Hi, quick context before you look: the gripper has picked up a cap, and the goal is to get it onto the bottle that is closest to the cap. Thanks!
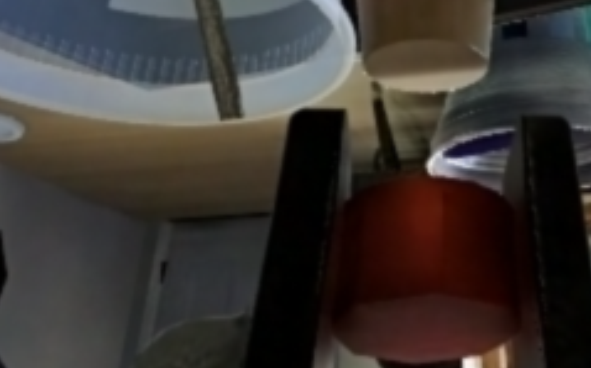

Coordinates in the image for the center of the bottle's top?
(425, 68)
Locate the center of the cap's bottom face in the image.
(426, 222)
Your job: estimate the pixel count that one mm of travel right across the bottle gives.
7.0
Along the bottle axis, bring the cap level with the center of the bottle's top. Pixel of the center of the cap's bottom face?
(427, 81)
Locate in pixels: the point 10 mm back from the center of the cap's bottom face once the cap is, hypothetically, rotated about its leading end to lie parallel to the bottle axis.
(425, 299)
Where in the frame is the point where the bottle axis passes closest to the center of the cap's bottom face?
(424, 213)
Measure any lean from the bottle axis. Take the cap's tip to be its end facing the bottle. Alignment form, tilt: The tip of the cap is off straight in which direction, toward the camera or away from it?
The tip is off straight by 13° away from the camera.
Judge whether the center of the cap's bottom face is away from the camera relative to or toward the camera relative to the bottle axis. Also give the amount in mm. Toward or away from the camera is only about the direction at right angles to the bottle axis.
Away, 5 mm
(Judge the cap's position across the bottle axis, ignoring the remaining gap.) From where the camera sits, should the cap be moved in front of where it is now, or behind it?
in front
